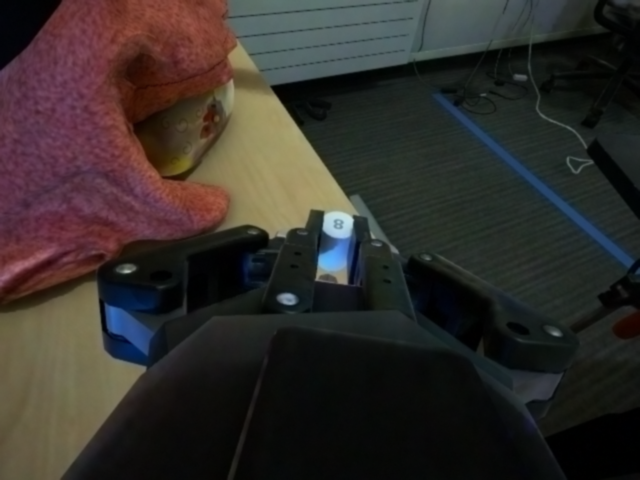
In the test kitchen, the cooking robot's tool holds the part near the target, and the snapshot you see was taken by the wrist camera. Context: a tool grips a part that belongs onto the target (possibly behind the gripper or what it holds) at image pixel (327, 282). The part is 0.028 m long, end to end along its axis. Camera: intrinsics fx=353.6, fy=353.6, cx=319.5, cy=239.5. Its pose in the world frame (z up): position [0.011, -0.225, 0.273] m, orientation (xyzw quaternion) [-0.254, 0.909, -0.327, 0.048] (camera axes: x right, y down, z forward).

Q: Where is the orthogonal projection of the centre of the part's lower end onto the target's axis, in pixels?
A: (332,252)
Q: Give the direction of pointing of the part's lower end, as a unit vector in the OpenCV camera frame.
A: [-0.09, 0.61, 0.79]
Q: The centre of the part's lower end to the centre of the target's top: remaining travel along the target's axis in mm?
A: 31 mm
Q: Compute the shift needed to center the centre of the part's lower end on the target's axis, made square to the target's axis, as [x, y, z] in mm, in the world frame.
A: [0.8, -2.9, 0.0]
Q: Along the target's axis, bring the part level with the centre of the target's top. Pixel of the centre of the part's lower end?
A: (326,287)
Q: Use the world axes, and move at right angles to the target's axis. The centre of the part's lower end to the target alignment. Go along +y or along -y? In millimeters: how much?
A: 3 mm -y
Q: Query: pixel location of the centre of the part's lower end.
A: (331,257)
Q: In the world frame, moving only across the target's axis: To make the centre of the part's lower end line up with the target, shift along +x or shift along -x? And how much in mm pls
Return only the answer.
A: 1 mm +x
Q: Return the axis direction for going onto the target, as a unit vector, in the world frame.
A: [0.00, 0.00, -1.00]
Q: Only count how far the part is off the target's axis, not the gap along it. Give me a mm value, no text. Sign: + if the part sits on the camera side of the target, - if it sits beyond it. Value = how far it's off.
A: 3
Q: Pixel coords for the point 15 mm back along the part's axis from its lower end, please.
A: (335,240)
